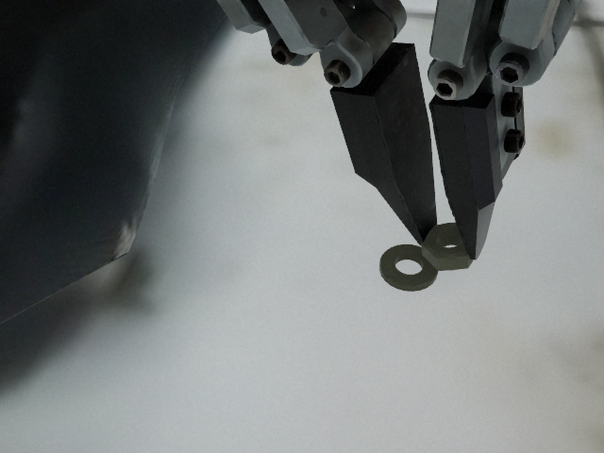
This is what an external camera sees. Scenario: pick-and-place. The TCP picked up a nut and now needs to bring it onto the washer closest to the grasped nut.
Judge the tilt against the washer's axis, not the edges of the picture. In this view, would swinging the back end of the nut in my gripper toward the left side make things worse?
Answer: Yes

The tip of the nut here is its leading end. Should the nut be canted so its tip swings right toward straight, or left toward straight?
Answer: Left

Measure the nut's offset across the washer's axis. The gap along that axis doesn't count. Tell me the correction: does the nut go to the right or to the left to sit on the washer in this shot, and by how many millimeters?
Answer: To the left, 11.4 millimeters
